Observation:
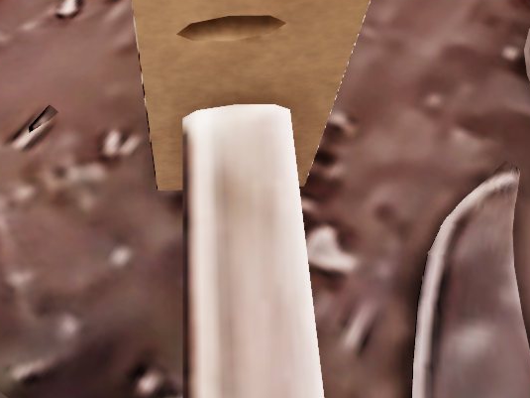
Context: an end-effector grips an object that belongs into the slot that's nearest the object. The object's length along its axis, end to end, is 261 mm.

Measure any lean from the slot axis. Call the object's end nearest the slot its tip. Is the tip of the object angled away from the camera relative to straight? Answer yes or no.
yes
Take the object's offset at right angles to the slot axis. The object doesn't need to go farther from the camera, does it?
No, it doesn't.
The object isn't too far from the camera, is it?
Yes, it is.
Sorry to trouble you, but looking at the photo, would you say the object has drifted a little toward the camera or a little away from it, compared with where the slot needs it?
away
